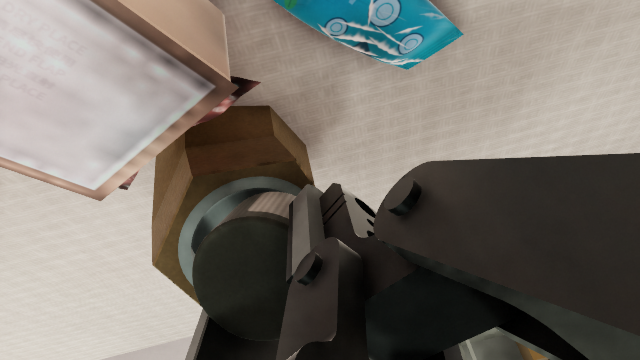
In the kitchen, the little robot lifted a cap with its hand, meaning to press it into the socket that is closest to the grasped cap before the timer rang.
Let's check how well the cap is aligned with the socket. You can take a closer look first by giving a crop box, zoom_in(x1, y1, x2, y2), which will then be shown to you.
zoom_in(140, 110, 380, 350)
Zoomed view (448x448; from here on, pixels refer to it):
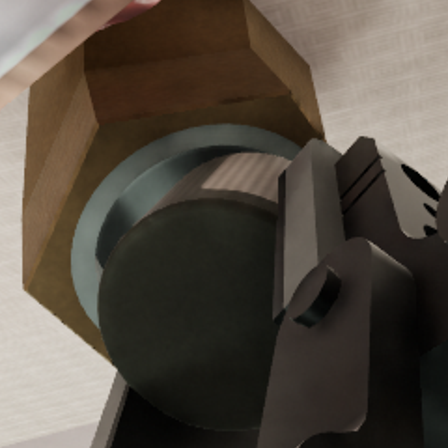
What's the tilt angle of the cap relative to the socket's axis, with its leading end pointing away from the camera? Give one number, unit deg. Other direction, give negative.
20
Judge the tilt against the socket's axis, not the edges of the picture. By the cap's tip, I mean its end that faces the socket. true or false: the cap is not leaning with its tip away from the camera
false
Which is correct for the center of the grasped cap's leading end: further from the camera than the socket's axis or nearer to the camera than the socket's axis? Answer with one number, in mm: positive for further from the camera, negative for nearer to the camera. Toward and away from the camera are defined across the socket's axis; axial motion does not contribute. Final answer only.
-1.2
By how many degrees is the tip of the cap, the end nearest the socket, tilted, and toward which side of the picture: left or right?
22° to the right
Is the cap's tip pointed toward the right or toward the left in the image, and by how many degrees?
Toward the right, 22°
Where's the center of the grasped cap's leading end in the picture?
x=256, y=250
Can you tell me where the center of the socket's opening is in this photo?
x=213, y=249
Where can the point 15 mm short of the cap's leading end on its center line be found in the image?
x=232, y=293
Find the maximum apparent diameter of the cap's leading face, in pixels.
205
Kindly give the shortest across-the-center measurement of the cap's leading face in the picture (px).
188
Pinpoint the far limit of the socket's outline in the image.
x=252, y=327
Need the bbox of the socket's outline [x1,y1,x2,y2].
[95, 144, 319, 343]
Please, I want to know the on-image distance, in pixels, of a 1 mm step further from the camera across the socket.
5.3
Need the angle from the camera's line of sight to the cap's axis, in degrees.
25
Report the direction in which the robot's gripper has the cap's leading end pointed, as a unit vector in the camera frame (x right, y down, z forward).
[0.10, -0.23, 0.97]
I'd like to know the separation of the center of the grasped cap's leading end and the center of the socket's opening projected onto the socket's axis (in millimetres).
7.3
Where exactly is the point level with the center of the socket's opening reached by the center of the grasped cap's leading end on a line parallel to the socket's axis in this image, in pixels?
x=243, y=226
